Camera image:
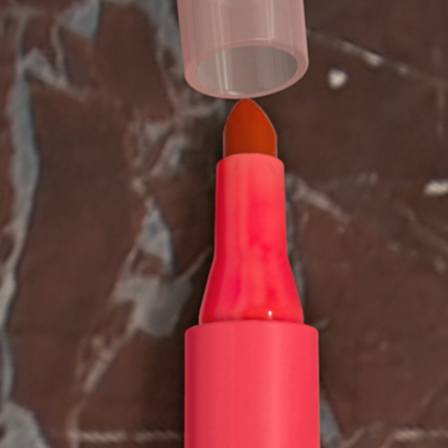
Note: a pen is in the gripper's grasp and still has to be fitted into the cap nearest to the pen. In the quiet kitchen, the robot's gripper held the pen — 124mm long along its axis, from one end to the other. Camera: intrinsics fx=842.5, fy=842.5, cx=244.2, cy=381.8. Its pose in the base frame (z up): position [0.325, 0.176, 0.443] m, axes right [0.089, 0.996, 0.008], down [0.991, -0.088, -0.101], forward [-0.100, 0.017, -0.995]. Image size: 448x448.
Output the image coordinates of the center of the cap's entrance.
(246, 71)

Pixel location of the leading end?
(249, 106)

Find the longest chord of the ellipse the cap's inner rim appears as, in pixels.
98

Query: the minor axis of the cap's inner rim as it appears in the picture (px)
45

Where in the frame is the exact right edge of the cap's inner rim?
(295, 66)

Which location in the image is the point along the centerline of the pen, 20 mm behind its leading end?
(251, 277)

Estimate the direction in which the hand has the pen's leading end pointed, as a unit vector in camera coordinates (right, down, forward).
[-0.01, -0.99, 0.11]

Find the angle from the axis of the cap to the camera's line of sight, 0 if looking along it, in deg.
64

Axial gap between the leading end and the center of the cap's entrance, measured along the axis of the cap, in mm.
4 mm

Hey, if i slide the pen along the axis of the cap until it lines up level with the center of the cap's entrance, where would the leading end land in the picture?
(246, 71)

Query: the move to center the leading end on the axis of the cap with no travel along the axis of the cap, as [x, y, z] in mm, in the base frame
[0.0, 0.0, 0.1]

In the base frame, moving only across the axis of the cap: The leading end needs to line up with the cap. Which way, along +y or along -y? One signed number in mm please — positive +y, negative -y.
0

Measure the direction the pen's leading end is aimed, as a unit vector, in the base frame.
[-1.00, 0.08, -0.01]

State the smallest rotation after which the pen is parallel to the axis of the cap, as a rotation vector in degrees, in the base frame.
[0, 0, 5]

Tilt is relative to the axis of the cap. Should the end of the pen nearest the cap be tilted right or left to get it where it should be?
left

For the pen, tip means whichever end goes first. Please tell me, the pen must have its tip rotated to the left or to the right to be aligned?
To the left.

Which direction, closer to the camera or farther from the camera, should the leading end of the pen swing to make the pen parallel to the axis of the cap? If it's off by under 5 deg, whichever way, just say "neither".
neither

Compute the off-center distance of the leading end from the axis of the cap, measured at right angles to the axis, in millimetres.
0
